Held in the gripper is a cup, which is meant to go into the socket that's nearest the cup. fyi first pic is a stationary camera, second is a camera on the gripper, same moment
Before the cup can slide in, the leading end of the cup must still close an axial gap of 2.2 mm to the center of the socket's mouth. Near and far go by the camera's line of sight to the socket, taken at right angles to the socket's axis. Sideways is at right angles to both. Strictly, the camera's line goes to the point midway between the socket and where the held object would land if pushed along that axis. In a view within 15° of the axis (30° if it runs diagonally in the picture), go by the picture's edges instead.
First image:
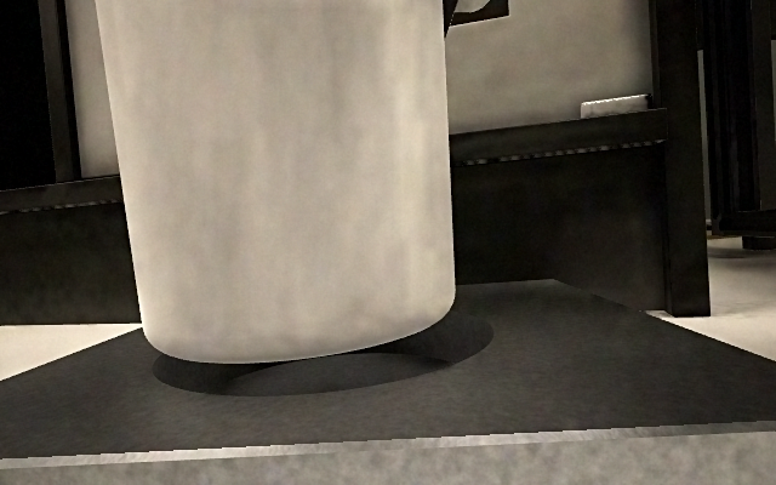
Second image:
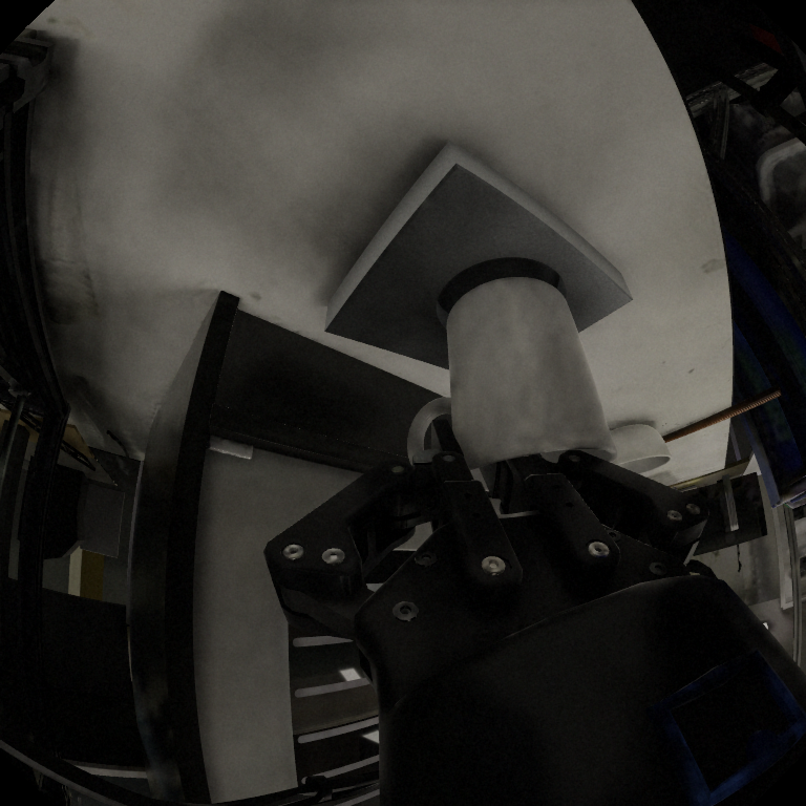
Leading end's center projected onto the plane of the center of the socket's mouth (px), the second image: [505, 311]
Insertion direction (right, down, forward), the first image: [0.07, 1.00, 0.03]

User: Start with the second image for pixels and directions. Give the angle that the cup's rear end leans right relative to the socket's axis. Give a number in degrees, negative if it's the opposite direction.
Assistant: 1
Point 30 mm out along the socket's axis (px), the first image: [319, 194]
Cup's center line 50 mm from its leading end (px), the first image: [288, 92]
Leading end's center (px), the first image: [310, 324]

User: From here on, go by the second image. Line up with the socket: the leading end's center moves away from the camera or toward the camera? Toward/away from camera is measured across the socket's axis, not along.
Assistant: Toward
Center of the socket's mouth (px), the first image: [330, 336]
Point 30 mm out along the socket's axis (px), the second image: [512, 355]
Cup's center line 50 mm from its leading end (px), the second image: [524, 403]
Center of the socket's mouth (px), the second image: [502, 305]
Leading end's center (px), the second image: [506, 314]
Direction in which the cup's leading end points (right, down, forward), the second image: [-0.03, -0.91, 0.41]
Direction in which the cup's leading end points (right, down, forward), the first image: [0.09, 1.00, 0.03]
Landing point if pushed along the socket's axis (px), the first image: [311, 335]

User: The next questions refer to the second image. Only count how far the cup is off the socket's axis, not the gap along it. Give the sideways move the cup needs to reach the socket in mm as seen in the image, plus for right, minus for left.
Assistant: -1.1 mm

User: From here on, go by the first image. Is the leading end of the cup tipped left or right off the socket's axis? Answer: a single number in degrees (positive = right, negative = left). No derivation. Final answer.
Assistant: 1

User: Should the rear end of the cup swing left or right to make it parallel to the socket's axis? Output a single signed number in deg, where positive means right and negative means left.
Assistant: 1

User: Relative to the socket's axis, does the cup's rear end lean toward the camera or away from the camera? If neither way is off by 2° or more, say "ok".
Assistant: ok
